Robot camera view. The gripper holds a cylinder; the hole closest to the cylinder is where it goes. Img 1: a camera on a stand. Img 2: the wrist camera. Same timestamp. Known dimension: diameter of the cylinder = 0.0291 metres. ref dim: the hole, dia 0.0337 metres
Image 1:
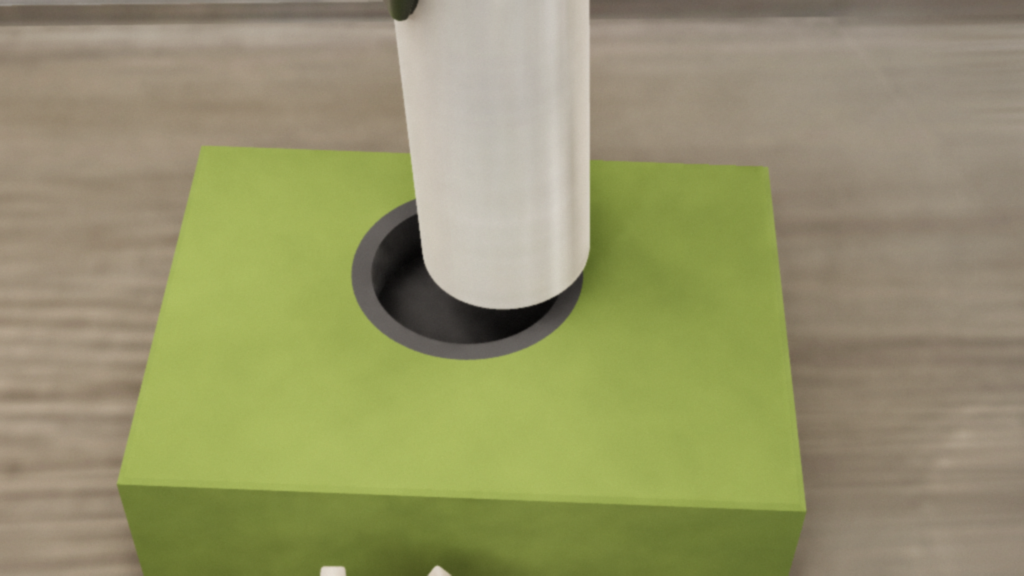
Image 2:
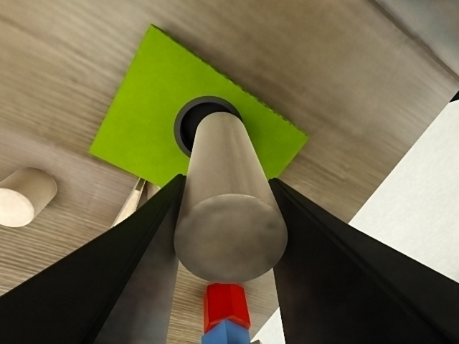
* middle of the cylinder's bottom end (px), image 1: (506, 246)

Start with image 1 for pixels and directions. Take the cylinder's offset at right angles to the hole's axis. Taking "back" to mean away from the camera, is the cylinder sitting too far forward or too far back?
too far back

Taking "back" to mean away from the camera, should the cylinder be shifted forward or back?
forward
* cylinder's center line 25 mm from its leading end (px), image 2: (222, 152)
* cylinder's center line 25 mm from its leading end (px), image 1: (499, 141)
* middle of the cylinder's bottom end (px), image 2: (221, 137)
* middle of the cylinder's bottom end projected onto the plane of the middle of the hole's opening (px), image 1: (505, 263)

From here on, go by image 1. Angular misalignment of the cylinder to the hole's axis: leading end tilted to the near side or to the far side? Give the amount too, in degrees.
1 deg to the far side

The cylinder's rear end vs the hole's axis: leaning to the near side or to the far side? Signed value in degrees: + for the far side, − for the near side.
-1

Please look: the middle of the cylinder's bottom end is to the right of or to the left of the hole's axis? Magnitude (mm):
6.7 mm right

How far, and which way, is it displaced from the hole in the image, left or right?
6.7 mm right
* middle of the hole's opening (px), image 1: (467, 270)
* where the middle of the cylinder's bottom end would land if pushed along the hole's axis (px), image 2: (220, 134)
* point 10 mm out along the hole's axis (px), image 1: (467, 230)

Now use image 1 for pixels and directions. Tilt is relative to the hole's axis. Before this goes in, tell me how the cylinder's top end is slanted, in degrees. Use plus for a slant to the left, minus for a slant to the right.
+3°

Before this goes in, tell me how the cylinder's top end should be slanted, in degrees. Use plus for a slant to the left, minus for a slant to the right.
-3°
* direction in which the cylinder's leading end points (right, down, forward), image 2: [-0.06, -0.43, 0.90]
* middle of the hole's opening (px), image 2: (209, 131)
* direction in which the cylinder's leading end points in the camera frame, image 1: [0.04, 0.66, 0.75]
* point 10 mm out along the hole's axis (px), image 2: (210, 137)
